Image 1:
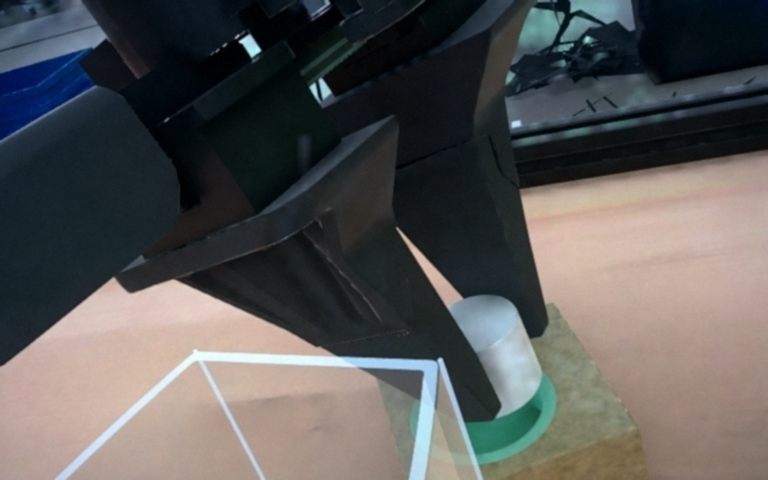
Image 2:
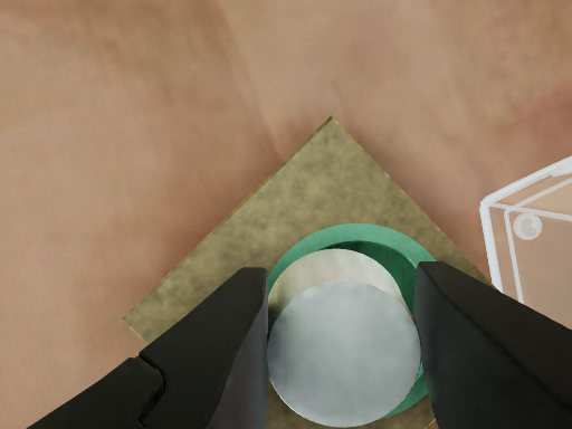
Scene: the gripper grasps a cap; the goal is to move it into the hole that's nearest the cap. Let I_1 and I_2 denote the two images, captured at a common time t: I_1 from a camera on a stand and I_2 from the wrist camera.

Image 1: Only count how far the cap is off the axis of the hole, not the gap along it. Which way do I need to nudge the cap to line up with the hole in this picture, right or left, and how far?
Left, 4.2 mm
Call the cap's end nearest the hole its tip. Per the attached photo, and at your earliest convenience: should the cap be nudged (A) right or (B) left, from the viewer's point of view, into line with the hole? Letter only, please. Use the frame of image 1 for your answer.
B
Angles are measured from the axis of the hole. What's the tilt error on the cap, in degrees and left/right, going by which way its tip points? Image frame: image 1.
4° right
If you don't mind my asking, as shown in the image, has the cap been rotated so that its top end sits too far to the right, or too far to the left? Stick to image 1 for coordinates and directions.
Its top end sits 4° too far to the left.
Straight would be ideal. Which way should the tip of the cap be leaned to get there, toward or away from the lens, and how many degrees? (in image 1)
Away from the lens, 3°
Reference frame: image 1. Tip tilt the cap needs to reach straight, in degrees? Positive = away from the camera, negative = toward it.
+3°
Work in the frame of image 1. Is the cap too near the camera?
No
